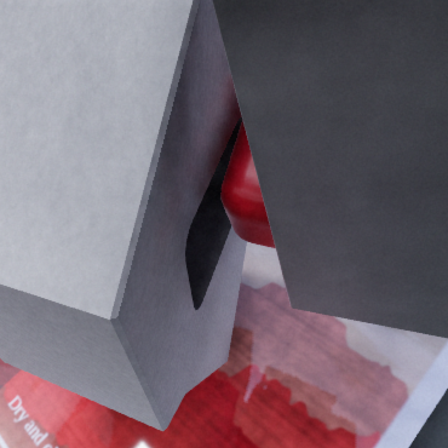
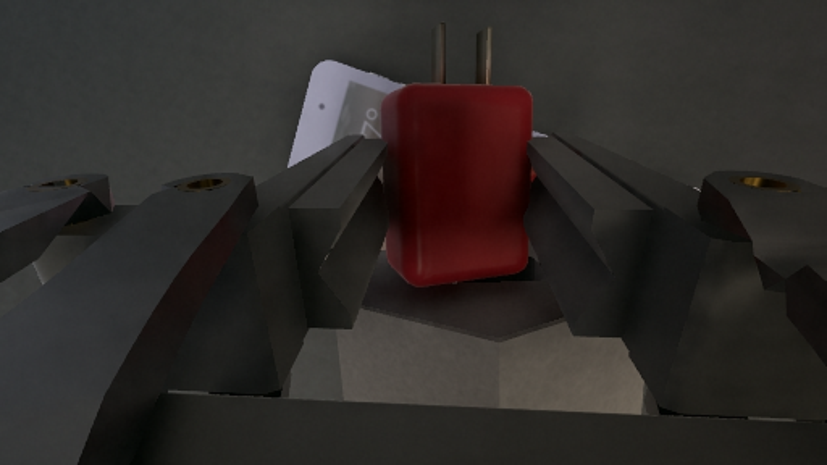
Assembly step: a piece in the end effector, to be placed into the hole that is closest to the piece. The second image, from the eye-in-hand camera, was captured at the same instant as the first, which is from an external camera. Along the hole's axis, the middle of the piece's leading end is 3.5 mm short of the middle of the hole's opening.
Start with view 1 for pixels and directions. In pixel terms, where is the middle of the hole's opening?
(219, 213)

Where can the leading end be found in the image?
(246, 141)

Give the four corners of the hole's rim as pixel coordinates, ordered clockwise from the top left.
(244, 106), (243, 195), (195, 320), (182, 242)

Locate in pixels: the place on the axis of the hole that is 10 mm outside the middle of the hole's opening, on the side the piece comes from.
(269, 221)

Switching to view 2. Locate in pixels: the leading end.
(455, 271)

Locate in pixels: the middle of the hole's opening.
(478, 267)

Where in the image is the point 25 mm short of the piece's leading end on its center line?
(455, 183)

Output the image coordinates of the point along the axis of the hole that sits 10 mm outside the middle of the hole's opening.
(477, 237)

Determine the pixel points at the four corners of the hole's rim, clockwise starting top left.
(420, 258), (531, 254), (552, 280), (414, 284)

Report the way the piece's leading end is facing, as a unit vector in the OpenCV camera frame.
[0.03, 0.98, 0.22]

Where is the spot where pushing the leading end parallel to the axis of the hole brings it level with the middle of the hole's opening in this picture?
(455, 283)

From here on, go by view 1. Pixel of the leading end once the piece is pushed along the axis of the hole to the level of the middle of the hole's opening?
(228, 139)

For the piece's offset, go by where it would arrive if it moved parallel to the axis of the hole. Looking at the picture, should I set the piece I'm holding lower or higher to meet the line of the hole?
lower

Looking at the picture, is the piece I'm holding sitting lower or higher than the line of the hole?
higher

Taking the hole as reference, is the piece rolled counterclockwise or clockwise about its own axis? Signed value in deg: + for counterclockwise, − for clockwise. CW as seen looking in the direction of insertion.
22

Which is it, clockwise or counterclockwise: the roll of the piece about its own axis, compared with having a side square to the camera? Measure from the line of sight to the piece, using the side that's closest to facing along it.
Clockwise

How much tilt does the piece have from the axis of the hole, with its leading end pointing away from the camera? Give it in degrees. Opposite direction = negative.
1

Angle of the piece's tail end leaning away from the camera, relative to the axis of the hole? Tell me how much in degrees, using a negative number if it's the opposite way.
-1

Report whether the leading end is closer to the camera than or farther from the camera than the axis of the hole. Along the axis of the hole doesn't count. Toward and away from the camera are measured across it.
Closer

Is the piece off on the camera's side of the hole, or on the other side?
the camera's side

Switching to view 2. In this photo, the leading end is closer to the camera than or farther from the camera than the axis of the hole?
Closer

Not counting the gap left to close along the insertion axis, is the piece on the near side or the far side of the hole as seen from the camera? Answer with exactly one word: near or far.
near

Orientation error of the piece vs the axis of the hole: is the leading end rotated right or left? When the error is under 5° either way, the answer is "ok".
ok

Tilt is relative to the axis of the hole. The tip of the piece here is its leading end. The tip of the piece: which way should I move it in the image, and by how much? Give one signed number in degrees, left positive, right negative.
-2°
